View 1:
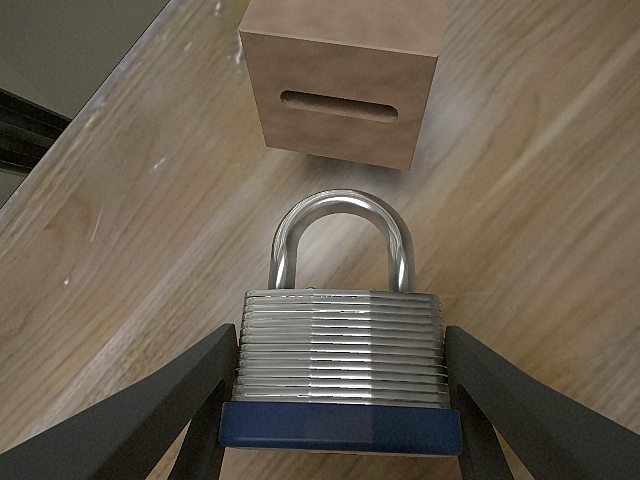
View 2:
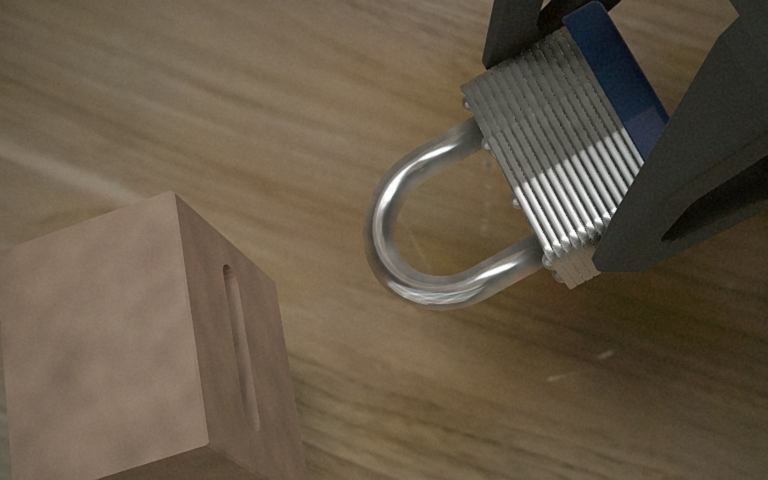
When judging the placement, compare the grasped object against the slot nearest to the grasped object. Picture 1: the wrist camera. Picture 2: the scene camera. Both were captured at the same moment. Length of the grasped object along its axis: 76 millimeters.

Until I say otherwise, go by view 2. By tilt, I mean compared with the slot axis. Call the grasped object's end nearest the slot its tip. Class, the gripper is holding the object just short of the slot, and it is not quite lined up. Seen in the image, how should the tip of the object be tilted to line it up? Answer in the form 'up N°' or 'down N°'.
up 11°
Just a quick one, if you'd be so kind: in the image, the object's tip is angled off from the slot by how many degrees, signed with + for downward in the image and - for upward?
+11°
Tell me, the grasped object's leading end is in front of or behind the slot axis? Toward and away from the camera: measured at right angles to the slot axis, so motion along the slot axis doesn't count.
Behind
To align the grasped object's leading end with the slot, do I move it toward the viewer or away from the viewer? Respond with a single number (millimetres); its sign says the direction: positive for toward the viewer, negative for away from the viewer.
4
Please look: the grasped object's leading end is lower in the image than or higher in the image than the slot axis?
Higher
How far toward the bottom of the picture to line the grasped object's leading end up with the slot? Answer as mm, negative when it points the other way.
8
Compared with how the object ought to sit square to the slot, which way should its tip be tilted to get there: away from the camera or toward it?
Away from the camera
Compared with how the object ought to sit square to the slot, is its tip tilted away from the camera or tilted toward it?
Toward it
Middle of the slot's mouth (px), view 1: [338, 106]
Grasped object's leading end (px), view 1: [343, 190]
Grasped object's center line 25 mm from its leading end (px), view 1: [341, 261]
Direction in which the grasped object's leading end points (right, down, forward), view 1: [0.04, -0.89, 0.46]
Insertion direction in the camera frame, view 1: [0.23, -0.88, 0.42]
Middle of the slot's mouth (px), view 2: [241, 346]
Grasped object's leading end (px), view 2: [369, 266]
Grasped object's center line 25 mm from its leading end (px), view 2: [463, 214]
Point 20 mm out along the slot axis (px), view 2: [319, 321]
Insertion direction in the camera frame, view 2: [-0.92, 0.31, 0.23]
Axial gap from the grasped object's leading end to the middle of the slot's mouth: 35 mm
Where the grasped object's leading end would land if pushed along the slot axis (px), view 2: [235, 311]
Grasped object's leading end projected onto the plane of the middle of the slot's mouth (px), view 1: [363, 109]
